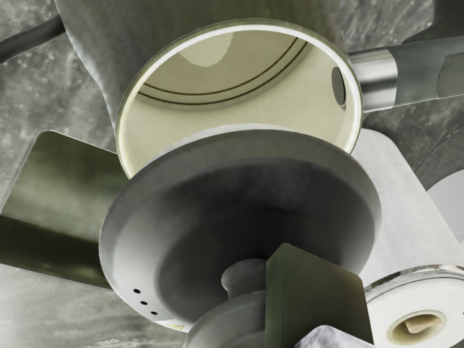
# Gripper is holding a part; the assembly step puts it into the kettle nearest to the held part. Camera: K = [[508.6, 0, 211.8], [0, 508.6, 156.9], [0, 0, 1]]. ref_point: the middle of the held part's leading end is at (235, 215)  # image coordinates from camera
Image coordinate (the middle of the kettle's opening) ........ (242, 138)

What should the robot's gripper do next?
Shift the part 7.8 mm right and 8.7 mm towards the camera. Then slide it straight in.
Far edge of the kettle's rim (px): (260, 215)
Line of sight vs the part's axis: 47°
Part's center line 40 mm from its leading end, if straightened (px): (263, 335)
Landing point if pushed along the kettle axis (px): (224, 164)
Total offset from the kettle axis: 11.7 mm
